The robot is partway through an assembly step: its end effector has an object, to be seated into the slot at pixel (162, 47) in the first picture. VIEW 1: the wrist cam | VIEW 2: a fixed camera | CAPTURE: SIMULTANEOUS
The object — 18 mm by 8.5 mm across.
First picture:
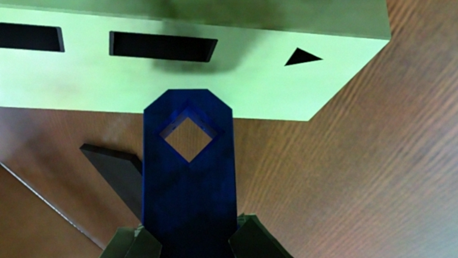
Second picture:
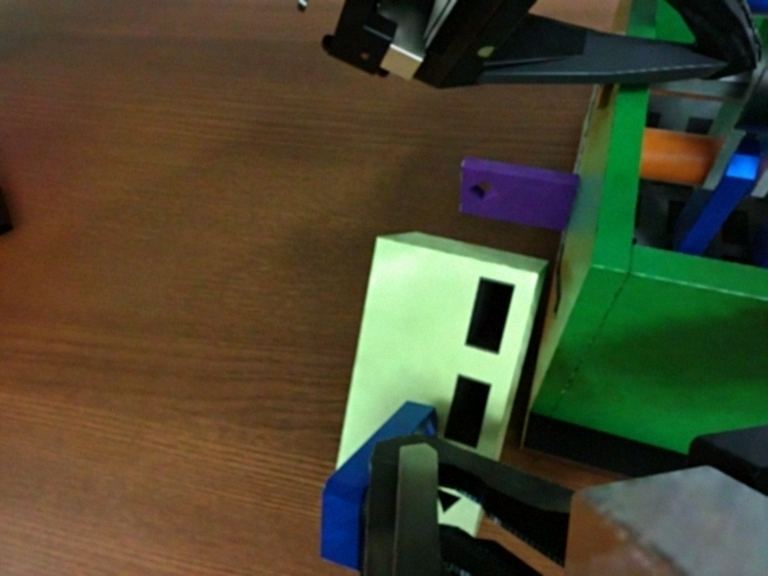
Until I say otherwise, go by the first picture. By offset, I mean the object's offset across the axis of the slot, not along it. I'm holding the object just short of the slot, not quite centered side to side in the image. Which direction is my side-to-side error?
Rightward.
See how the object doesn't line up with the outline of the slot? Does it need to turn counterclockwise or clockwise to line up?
clockwise
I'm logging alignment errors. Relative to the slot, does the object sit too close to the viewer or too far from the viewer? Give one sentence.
It sits too far from the viewer.
